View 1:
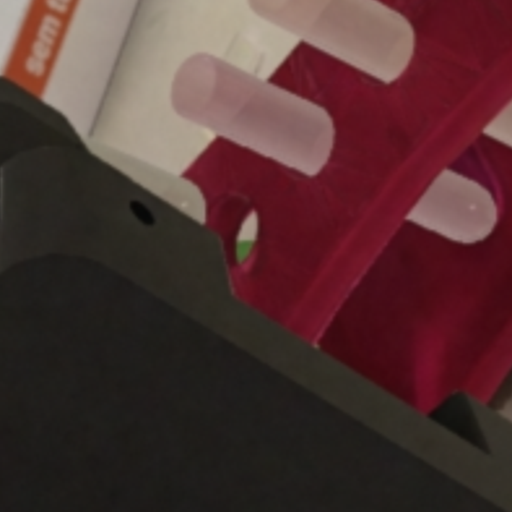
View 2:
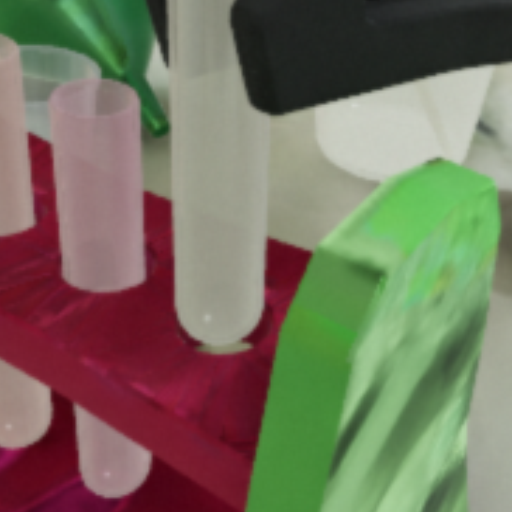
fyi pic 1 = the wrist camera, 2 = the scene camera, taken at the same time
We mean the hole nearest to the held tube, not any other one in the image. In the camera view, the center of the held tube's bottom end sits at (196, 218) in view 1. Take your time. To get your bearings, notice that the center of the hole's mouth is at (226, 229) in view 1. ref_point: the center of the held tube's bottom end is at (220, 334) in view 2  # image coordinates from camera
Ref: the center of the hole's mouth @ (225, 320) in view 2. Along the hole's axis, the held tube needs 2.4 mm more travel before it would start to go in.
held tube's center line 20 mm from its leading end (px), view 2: (220, 211)
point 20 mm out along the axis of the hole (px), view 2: (228, 200)
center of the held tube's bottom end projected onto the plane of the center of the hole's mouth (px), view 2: (219, 347)
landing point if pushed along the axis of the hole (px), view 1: (205, 222)
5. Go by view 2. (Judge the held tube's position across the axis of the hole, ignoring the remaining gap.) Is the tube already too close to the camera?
Yes
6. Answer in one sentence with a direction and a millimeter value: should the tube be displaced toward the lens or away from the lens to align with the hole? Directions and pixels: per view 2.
It should be displaced 5.6 mm away from the lens.
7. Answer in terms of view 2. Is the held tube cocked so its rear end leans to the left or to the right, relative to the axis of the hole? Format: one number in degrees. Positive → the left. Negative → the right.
1
